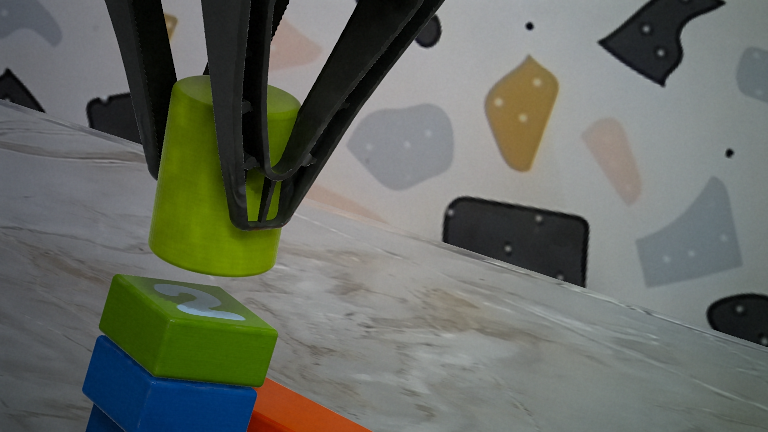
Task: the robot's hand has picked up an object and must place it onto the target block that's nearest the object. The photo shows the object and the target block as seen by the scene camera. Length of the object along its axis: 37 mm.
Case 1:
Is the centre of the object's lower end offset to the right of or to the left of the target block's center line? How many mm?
0 mm

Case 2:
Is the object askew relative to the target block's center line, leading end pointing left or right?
Right

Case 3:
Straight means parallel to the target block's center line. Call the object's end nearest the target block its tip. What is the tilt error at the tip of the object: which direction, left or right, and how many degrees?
Right, 7°

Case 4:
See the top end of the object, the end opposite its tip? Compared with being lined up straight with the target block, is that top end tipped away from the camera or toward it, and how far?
Toward the camera, 5 degrees.
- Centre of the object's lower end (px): (211, 255)
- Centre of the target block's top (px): (196, 301)
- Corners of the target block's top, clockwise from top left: (111, 271), (220, 285), (282, 331), (170, 318)
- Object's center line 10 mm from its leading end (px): (218, 212)
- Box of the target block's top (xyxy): [111, 271, 282, 331]
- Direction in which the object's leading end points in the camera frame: [-0.17, 0.94, 0.30]
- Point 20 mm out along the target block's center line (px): (221, 216)

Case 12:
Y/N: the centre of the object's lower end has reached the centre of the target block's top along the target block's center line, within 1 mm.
No
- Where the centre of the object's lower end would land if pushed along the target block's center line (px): (197, 301)
